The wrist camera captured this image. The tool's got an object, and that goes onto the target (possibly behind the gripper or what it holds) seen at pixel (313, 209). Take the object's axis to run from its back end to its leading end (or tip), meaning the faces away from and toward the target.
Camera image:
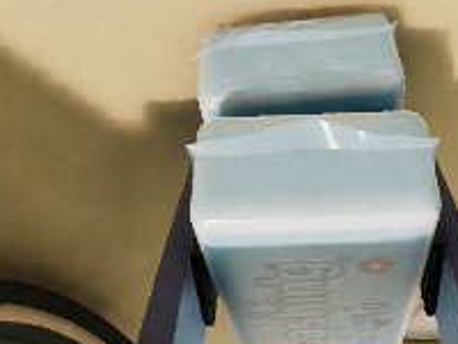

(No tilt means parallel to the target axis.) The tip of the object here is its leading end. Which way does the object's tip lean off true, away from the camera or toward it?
Toward
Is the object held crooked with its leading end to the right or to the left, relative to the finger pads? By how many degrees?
0°
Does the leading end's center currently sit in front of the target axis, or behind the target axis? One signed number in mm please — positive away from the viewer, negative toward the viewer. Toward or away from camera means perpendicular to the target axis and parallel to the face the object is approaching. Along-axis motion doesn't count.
-3
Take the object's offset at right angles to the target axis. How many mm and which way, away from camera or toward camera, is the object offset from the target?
3 mm toward the camera.
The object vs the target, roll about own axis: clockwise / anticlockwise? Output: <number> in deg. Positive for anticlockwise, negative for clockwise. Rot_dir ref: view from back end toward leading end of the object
-2
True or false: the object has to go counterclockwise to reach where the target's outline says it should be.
True.
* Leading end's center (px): (314, 219)
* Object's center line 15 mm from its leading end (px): (317, 267)
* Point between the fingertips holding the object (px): (312, 168)
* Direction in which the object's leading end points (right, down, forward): [-0.07, -0.72, 0.69]
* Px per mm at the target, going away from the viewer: 2.0
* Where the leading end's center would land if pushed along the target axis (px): (312, 203)
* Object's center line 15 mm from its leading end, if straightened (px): (321, 264)
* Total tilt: 6°
